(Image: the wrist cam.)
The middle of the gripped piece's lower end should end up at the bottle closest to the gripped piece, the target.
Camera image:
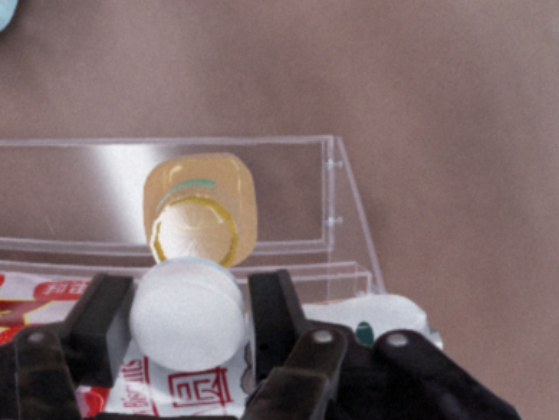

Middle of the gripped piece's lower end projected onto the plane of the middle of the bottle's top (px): [191, 292]
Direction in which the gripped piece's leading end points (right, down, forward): [0.02, -0.16, 0.99]
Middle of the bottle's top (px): [193, 242]
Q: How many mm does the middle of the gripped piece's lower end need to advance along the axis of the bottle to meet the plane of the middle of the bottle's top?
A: Unclear from nearly end-on: about 10 to 28 mm. A look from the side would settle it.
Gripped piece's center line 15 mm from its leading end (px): [186, 327]
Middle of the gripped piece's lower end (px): [189, 303]
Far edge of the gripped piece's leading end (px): [180, 344]
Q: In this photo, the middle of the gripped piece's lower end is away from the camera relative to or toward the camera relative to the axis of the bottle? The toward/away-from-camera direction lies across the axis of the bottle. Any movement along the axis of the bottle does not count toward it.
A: Away
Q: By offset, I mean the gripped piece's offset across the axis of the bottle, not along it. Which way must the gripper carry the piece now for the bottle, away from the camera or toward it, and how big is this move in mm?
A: Toward the camera, 19.9 mm.
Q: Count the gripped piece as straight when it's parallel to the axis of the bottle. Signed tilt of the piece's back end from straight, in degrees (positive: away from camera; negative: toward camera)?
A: +12°
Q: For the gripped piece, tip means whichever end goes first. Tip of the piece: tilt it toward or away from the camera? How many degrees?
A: Away, 12°
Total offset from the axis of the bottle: 20.1 mm
